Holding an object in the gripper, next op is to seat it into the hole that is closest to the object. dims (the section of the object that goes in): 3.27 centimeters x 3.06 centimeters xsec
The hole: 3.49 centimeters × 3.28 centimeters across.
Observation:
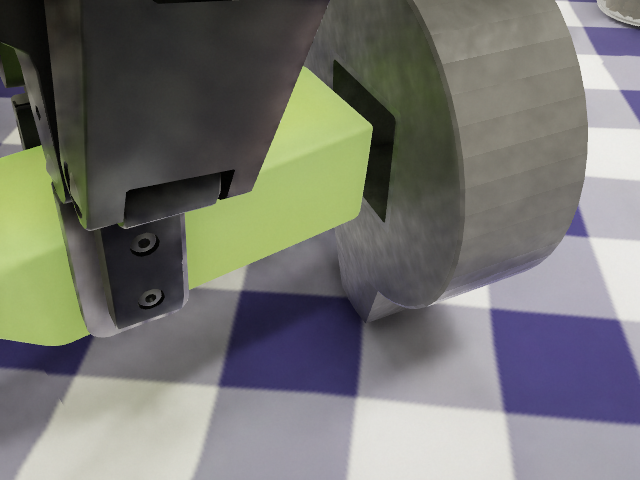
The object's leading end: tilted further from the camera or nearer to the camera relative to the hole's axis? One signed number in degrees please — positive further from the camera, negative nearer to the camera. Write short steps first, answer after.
If it were straight, the object would be seen about 69° from end-on
It's seen about 62° from end-on
Its rear end leans 69 - 62 = 7° nearer to the camera, so its leading end points further from the camera
So: +7
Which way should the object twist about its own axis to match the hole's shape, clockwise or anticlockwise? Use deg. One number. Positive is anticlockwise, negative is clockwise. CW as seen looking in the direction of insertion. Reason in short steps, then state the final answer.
Across its leading end, its midline runs from (333, 180) to (340, 92)
Matched to the hole, that would run from (336, 183) to (337, 89)
So it's rolled about 6° clockwise
So: +6
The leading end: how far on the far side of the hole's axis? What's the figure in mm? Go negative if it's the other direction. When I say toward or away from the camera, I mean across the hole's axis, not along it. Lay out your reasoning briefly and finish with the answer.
Leading end at (336, 139), hole at (359, 140)
Gap along the axis ≈ 5.7 mm
Pushed straight in, it lands at (356, 134)
Its miss has a component of 1.9 px further from the camera
Scale that way ≈ 1.46 px/mm
Offset = 1.9 / 1.46 = 1.3 mm
So: +1.3
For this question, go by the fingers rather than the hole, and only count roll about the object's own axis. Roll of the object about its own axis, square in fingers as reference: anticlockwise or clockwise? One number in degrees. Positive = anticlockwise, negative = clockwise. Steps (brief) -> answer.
Across its leading end, its midline runs from (333, 180) to (340, 92)
Square in the fingers, that would run from (336, 183) to (337, 89)
So it's rolled about 5° clockwise
So: -5
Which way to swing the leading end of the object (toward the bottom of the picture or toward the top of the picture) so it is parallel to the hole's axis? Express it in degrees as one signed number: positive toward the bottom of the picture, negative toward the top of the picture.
+6
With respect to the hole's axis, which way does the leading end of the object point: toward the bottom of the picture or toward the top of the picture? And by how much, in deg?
up, 6 degrees
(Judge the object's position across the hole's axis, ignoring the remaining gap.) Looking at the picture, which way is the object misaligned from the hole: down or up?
Up
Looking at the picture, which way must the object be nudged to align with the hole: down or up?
Down
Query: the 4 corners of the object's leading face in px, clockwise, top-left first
(307, 62), (377, 124), (364, 213), (305, 150)
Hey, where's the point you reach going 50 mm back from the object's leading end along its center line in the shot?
(159, 205)
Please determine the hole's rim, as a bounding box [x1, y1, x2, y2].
[332, 55, 395, 225]
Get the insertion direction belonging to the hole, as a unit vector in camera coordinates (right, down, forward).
[0.92, -0.28, 0.29]
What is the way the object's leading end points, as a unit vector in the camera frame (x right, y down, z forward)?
[0.84, -0.38, 0.39]
